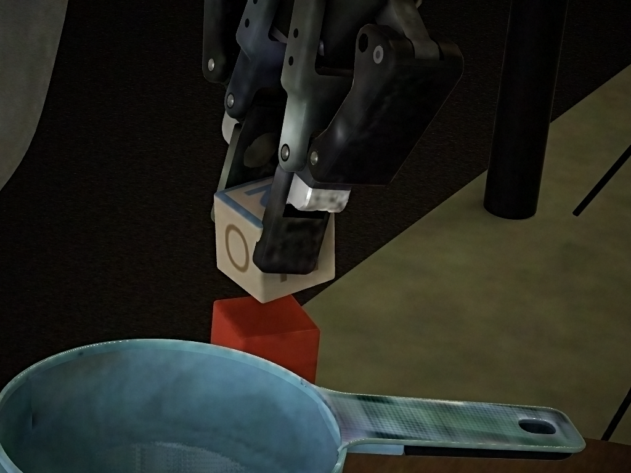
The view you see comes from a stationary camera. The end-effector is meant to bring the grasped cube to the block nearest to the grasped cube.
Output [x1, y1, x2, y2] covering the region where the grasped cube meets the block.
[130, 200, 320, 390]
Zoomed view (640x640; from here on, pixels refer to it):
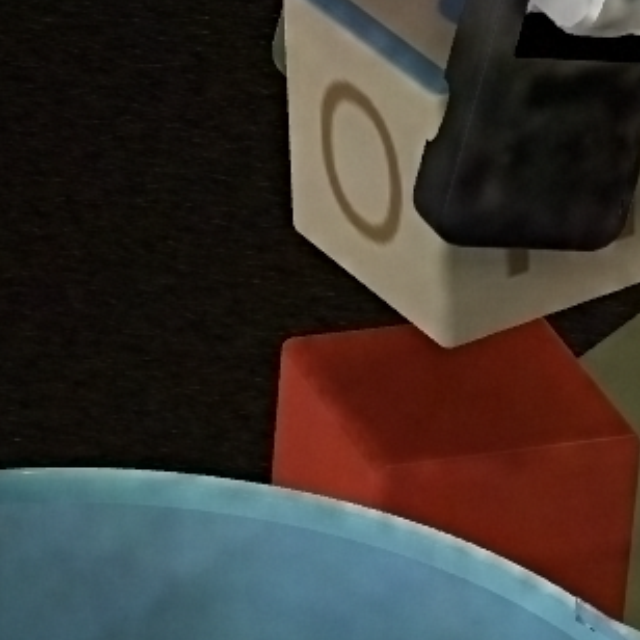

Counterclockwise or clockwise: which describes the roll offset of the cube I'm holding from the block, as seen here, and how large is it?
Counterclockwise, 11°.

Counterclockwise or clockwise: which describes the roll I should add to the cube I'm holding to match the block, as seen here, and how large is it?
Clockwise, 11°.

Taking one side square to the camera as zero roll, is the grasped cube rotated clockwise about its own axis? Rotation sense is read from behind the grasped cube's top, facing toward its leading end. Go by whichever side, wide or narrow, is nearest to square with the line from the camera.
No

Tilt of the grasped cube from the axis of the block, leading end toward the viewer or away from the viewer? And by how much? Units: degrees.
3° away

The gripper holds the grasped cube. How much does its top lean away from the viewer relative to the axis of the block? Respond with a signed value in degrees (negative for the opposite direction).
-3

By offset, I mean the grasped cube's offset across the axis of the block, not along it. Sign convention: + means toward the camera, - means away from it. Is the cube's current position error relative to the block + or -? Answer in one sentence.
The error is -.

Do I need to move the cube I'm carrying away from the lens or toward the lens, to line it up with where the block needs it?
I need to move it toward the lens.
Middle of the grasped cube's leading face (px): (491, 249)
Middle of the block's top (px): (461, 385)
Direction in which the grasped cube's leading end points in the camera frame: [0.01, 0.87, 0.49]
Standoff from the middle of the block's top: 14.9 mm
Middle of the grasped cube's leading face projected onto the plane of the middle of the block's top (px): (479, 376)
